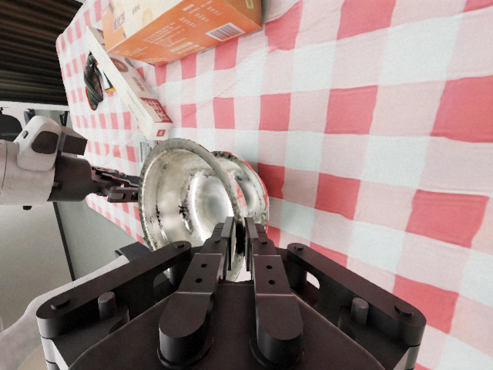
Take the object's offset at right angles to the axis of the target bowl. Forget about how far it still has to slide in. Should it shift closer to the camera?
No
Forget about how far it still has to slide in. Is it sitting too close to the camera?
Yes
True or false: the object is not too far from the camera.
True
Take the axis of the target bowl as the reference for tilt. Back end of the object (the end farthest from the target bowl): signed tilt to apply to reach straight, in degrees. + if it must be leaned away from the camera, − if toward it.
5°
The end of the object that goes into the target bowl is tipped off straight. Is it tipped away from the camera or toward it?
away
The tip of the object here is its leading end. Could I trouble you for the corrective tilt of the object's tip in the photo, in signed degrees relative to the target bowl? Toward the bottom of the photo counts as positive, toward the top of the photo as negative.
-2°
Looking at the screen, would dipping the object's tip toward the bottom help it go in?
No
